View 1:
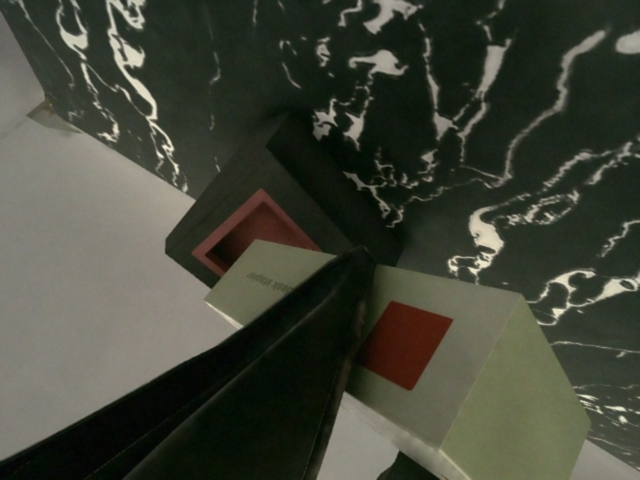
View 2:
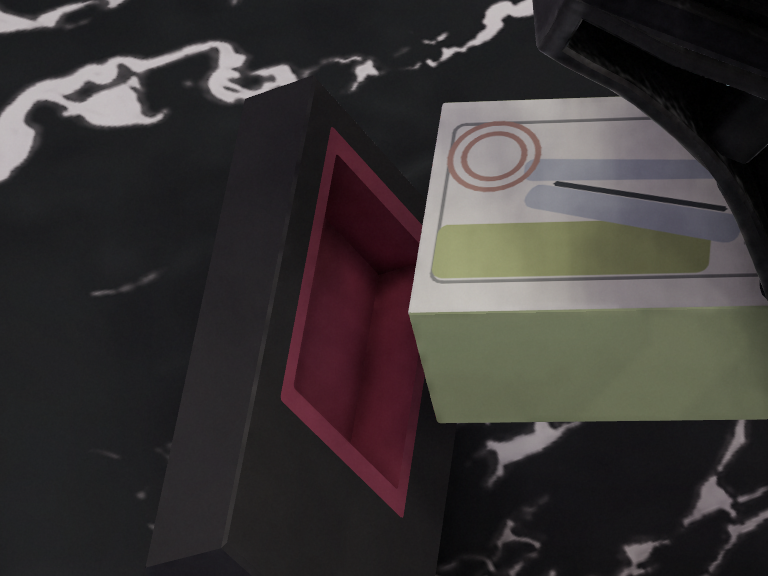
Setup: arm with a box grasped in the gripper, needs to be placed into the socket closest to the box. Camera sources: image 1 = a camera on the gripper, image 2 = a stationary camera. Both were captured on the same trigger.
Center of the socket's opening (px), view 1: (275, 266)
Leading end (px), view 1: (271, 307)
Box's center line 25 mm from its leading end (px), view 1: (303, 322)
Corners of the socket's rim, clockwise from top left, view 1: (203, 255), (263, 199), (337, 275), (286, 322)
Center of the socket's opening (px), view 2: (366, 319)
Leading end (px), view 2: (439, 261)
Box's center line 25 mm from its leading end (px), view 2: (570, 258)
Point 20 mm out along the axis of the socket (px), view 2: (453, 294)
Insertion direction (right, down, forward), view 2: [-0.83, 0.25, 0.50]
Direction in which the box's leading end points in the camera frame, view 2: [-0.98, 0.02, 0.22]
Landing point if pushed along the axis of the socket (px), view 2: (337, 292)
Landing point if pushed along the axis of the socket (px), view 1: (261, 281)

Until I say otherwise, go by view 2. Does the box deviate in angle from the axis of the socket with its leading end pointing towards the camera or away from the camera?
Towards

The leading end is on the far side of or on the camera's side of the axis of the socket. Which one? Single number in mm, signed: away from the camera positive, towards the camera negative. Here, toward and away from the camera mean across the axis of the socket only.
-7.7

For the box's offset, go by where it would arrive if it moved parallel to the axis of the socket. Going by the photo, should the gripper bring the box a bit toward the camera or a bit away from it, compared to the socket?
A bit away from the camera, 7.7 mm.

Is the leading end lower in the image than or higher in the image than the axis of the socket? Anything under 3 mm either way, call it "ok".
Higher

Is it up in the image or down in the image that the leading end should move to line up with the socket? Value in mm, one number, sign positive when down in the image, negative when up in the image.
6.7

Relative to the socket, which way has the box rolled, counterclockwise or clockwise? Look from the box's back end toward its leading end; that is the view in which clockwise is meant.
Clockwise
